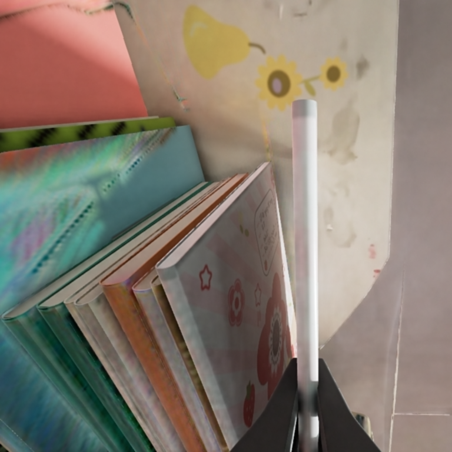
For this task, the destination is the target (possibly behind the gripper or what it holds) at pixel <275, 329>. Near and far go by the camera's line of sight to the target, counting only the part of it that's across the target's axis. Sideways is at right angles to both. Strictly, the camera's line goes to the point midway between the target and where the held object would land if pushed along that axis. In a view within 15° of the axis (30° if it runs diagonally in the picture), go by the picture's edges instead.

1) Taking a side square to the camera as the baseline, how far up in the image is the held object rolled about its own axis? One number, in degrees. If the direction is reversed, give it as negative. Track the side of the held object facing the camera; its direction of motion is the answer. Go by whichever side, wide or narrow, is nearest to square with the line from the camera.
-31

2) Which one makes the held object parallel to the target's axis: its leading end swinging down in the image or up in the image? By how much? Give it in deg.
Down, 1°

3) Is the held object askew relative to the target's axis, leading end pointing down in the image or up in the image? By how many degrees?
Up, 1°

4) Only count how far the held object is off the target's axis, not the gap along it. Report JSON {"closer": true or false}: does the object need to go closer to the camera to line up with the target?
{"closer": false}

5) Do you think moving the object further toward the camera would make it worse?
Yes
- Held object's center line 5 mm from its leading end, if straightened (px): x=311, y=325
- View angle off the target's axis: 78°
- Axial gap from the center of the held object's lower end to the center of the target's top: 24 mm
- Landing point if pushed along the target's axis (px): x=265, y=326

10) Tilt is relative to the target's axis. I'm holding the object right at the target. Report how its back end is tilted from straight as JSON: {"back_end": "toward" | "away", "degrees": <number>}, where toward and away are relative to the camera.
{"back_end": "away", "degrees": 5}

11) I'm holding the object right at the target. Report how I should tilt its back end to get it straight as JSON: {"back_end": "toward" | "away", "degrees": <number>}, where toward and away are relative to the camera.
{"back_end": "toward", "degrees": 5}

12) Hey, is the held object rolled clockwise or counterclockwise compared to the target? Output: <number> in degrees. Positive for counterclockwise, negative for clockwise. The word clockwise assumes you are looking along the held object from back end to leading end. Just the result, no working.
-15
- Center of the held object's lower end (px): x=303, y=325
